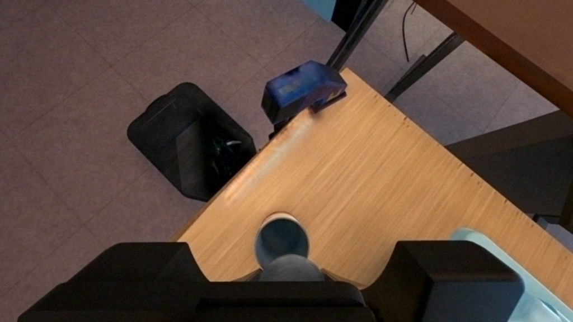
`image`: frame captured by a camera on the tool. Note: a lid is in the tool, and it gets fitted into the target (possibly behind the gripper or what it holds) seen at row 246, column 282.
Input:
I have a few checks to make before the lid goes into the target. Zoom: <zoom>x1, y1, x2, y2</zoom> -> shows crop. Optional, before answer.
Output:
<zoom>230, 132, 420, 322</zoom>
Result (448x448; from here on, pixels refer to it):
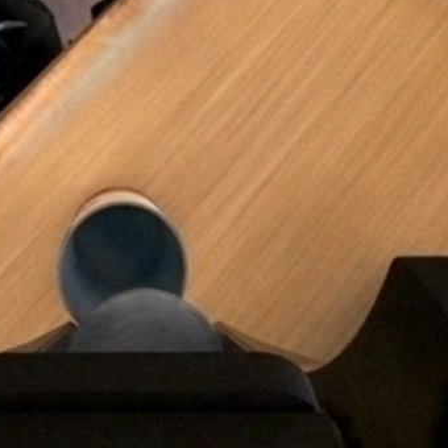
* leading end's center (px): (144, 352)
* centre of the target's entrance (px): (122, 269)
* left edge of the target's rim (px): (60, 281)
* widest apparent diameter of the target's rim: 134 px
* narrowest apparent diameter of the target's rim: 123 px
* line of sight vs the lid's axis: 40°
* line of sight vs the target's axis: 14°
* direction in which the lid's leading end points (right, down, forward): [0.01, -0.11, 0.99]
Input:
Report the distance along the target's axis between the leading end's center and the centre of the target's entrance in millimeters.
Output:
Can't tell exactly from nearly end-on: probably 4 to 21 mm. A side view would settle it.
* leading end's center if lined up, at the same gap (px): (124, 279)
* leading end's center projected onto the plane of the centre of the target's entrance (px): (141, 334)
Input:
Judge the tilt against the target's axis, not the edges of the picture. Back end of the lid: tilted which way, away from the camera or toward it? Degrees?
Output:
Away from the camera, 17°
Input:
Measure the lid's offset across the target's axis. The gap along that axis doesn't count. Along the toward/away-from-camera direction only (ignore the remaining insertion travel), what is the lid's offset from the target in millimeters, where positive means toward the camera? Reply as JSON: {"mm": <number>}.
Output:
{"mm": -21}
